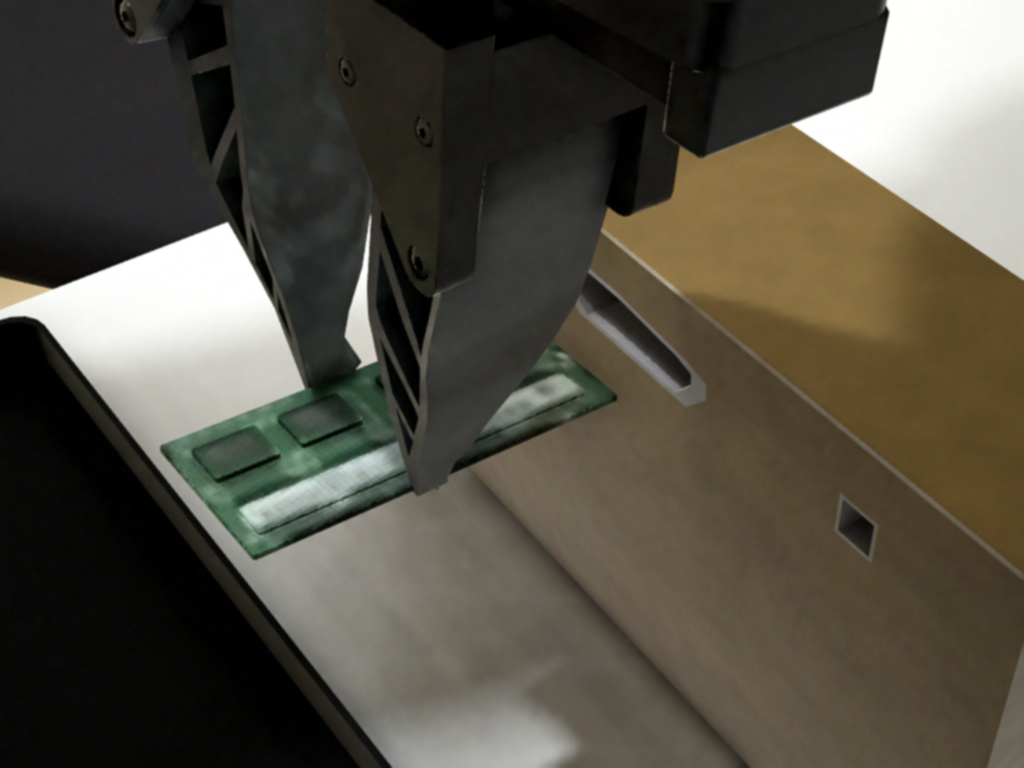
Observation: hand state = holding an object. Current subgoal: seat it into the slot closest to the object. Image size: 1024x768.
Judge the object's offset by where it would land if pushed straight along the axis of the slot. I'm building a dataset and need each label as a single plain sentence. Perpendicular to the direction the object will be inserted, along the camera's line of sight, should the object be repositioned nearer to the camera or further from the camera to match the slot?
It should be repositioned nearer to the camera.

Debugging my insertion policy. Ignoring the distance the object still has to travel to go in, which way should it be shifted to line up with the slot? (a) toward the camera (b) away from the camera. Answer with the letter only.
a

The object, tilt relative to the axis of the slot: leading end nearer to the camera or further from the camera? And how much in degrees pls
6° further

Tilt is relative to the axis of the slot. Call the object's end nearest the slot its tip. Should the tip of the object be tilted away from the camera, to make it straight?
No

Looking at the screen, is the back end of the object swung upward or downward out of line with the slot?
upward

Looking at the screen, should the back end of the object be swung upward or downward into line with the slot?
downward
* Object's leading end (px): [564, 352]
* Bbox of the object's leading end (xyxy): [513, 307, 619, 400]
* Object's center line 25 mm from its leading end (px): [440, 403]
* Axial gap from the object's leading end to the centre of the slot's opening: 10.7 mm
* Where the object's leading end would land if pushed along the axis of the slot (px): [616, 328]
